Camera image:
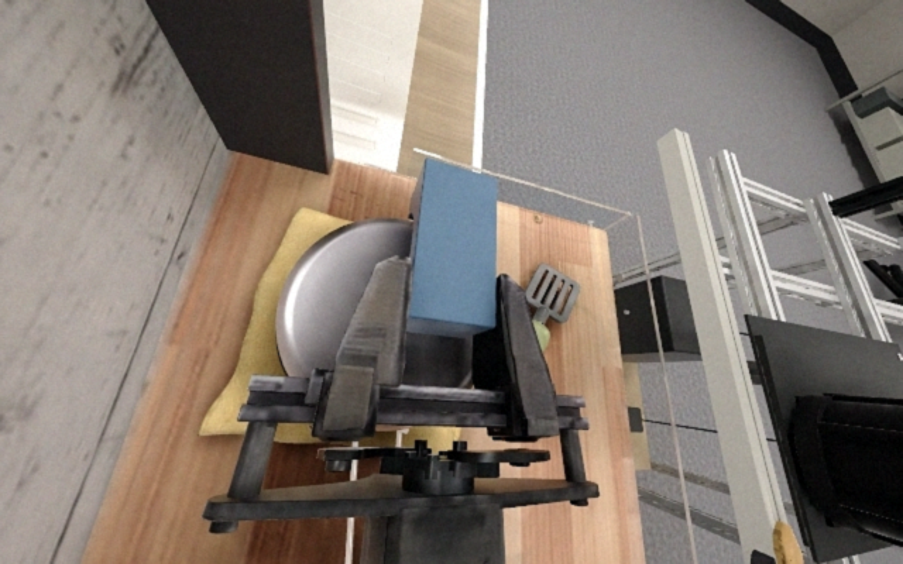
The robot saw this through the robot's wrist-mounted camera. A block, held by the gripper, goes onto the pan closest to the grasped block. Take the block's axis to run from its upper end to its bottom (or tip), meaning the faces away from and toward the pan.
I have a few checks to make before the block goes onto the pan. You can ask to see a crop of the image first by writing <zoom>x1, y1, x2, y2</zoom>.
<zoom>130, 0, 670, 540</zoom>
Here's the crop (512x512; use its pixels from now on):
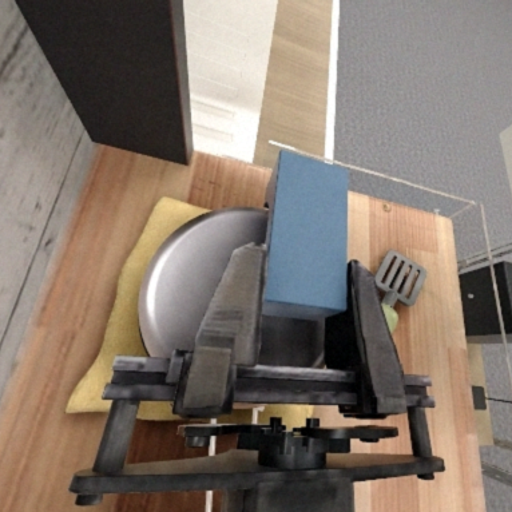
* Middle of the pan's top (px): (254, 295)
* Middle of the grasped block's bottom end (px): (289, 252)
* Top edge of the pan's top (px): (259, 207)
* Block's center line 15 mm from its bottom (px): (299, 240)
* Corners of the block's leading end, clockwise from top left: (265, 189), (321, 203), (316, 321), (249, 313)
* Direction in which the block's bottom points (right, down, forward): [-0.33, 0.29, 0.90]
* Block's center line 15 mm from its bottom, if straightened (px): (299, 240)
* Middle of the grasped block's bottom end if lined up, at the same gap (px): (255, 295)
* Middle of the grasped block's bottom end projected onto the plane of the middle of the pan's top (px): (289, 253)

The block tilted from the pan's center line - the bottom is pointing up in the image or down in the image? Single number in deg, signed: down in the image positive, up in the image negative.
1

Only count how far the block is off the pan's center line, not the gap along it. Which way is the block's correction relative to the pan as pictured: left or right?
Left

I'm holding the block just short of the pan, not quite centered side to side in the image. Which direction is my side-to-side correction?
Leftward.

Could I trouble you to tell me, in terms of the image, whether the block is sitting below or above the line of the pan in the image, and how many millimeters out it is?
Above, 21.4 mm
